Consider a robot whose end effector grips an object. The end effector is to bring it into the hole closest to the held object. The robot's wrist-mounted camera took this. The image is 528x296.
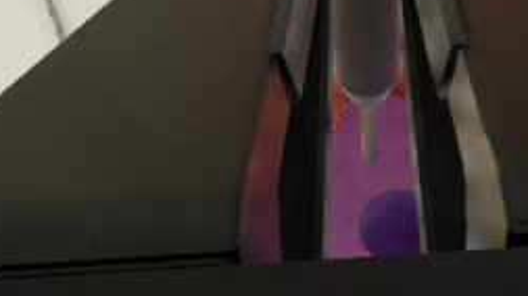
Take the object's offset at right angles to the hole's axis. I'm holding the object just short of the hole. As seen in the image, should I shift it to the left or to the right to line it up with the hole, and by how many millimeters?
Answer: To the right, 4 mm
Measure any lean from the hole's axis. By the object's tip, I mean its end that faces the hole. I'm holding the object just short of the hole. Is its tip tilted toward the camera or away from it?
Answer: Away from the camera.
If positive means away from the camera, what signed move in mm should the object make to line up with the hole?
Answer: -2 mm
